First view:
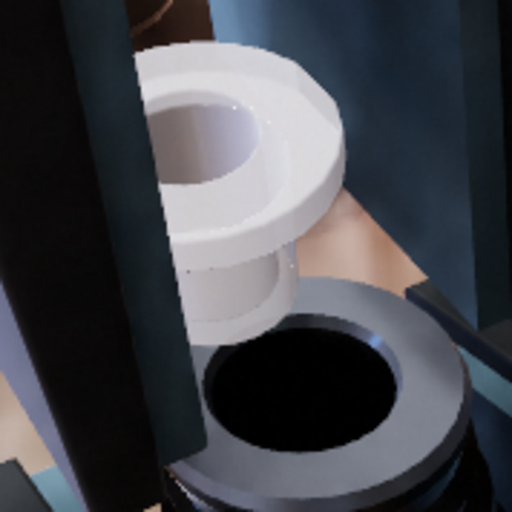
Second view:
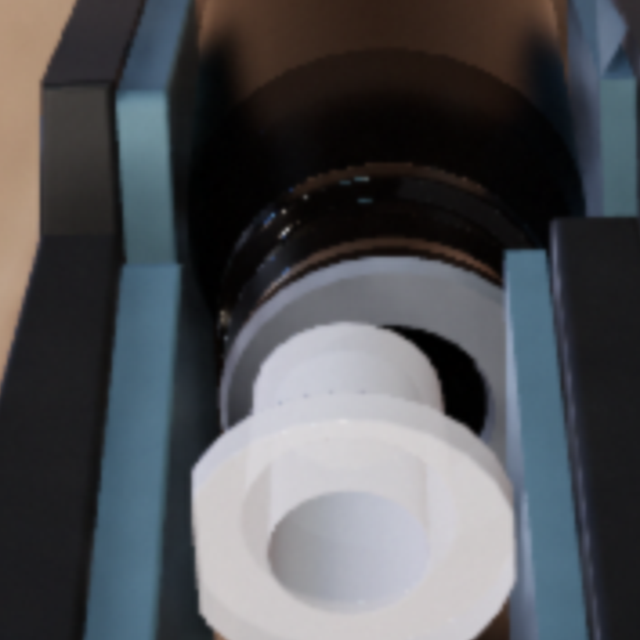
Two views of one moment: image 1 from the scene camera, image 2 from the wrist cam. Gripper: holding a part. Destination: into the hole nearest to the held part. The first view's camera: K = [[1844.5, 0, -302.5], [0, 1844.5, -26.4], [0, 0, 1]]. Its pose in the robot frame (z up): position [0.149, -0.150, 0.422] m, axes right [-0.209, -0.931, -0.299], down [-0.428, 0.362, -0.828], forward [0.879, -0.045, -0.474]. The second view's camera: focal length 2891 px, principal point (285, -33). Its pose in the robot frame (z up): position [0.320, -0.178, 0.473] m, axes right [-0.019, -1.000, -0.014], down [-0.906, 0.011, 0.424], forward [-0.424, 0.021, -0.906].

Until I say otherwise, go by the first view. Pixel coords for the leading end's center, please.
(213, 285)
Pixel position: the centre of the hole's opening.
(300, 381)
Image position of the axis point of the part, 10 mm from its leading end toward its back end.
(192, 166)
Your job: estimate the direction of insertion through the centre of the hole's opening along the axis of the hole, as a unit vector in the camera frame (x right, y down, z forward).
[0.30, 0.83, 0.47]
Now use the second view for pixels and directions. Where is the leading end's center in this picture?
(347, 396)
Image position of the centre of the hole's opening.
(391, 413)
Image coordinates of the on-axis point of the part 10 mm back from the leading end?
(348, 522)
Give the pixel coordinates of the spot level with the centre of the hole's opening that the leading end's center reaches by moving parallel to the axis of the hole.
(346, 342)
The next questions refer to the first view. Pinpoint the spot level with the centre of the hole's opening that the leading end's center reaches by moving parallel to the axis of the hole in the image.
(227, 348)
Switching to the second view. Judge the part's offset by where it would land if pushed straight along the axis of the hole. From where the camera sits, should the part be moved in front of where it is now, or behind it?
behind
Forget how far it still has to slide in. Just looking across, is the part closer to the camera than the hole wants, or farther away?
closer
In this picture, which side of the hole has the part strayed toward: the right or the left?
It has strayed toward the left.
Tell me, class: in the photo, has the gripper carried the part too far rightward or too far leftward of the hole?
It has carried it too far leftward.
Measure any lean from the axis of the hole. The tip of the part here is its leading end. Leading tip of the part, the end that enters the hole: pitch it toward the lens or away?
Away
